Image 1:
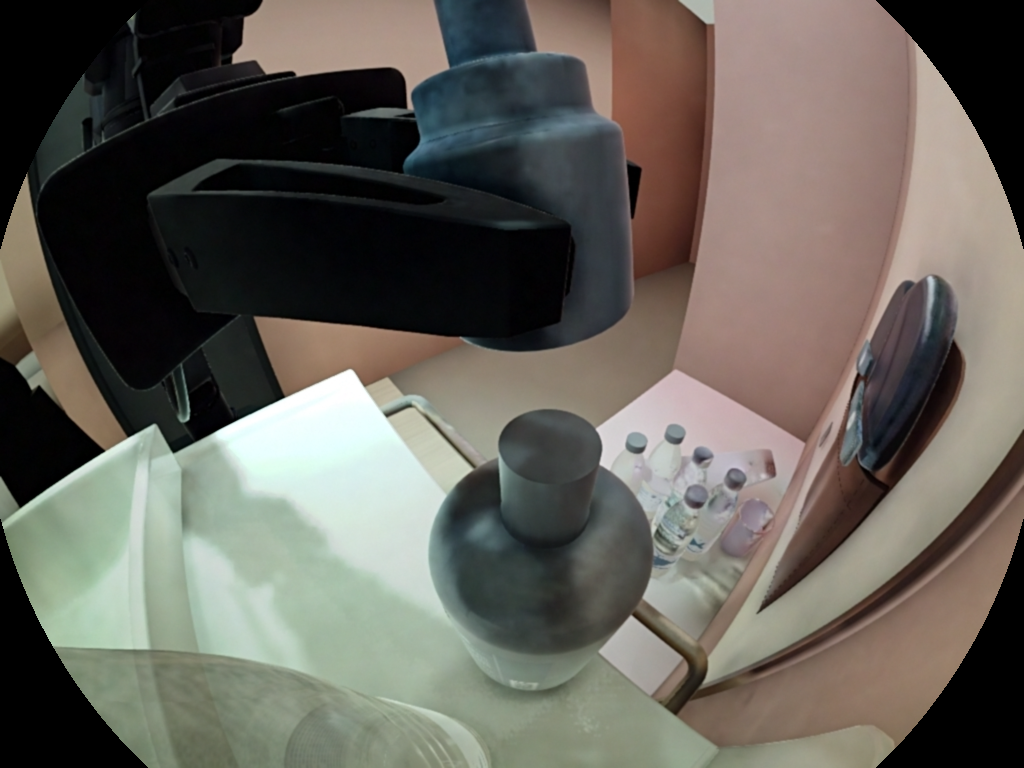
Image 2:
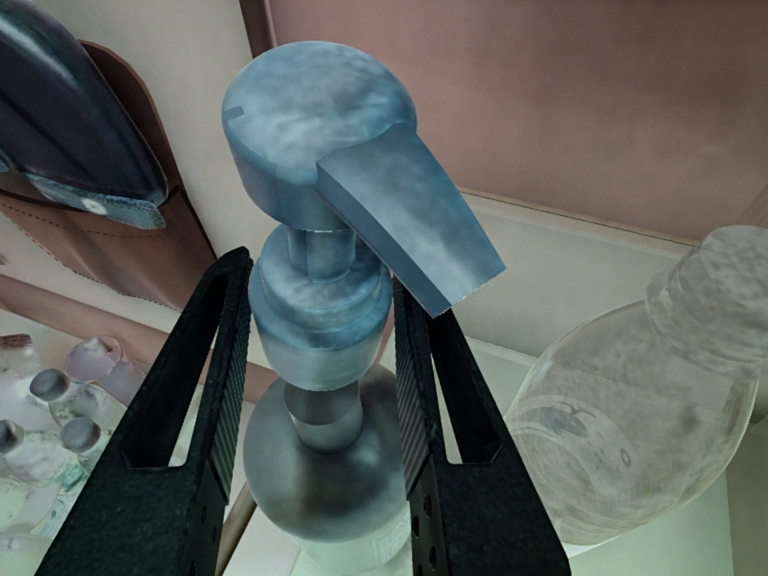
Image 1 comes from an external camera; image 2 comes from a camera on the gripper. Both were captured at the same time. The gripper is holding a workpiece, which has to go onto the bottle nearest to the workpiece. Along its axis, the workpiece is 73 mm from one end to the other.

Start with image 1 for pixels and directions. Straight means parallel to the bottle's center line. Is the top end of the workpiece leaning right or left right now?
Left
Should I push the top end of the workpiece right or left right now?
Right
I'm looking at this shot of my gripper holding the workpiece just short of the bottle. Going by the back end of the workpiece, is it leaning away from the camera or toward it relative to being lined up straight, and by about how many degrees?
Toward the camera, 4°
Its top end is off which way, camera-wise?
Toward the camera.
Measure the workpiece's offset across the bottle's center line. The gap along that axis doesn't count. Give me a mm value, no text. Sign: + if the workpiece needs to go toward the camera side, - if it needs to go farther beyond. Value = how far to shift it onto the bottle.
-3.7
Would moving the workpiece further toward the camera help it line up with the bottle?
No
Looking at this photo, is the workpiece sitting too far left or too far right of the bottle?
It's sitting too far left.
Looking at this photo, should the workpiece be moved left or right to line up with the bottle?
It should be moved right.
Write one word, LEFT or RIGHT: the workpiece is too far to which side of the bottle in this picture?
LEFT
